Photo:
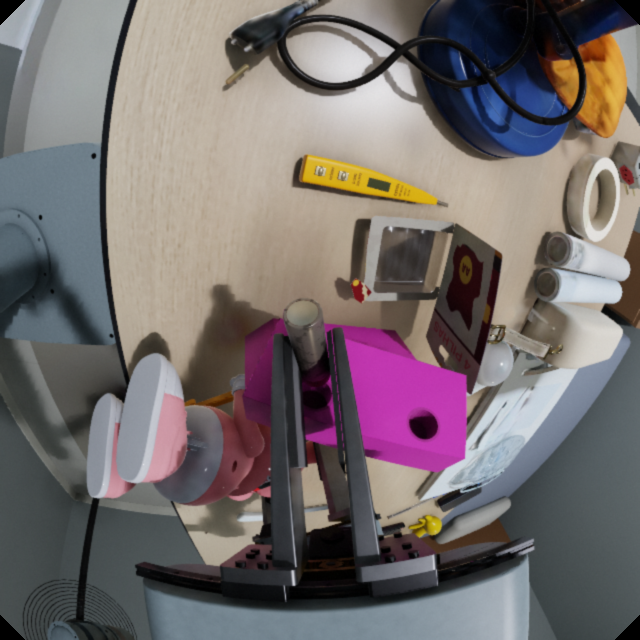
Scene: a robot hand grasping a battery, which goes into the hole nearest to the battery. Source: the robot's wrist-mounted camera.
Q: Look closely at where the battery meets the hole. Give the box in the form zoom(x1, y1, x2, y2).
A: zoom(250, 300, 390, 440)
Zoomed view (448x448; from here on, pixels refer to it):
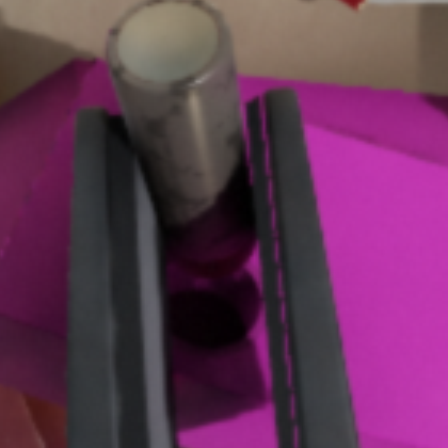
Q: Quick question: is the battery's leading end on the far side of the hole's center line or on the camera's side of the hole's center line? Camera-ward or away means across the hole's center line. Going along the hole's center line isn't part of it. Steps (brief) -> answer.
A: Leading end at (212, 241), hole at (208, 299)
Gap along the axis ≈ 10.6 mm
Pushed straight in, it lands at (203, 273)
Its miss has a component of 23.3 px away from the camera
Scale that way ≈ 5.47 px/mm
Offset = 23.3 / 5.47 = 4.3 mm
Final answer: Far side
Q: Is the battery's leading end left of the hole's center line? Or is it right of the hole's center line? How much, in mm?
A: Left, 1.9 mm
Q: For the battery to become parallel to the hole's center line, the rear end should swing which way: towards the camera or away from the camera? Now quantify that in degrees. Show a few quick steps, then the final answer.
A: Leading end at (212, 241)
50 mm back along its center line: (167, 41)
If it were straight, that would be at (274, 19)
The difference has a component of 41.6 px towards the camera
At about 6.68 px/mm, that's 41.6 / 6.68 = 6.2 mm
Its rear end leans asin(6.2 / 50) = 7° that way, so its leading end points away from the camera
Final answer: Away, 7°
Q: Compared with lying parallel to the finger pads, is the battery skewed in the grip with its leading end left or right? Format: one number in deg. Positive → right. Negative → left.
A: 0
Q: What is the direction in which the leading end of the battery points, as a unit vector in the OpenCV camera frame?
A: [0.09, 0.59, 0.80]
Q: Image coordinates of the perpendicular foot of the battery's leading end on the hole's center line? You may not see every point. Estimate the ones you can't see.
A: (217, 268)
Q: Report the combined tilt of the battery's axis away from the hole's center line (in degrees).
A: 14°
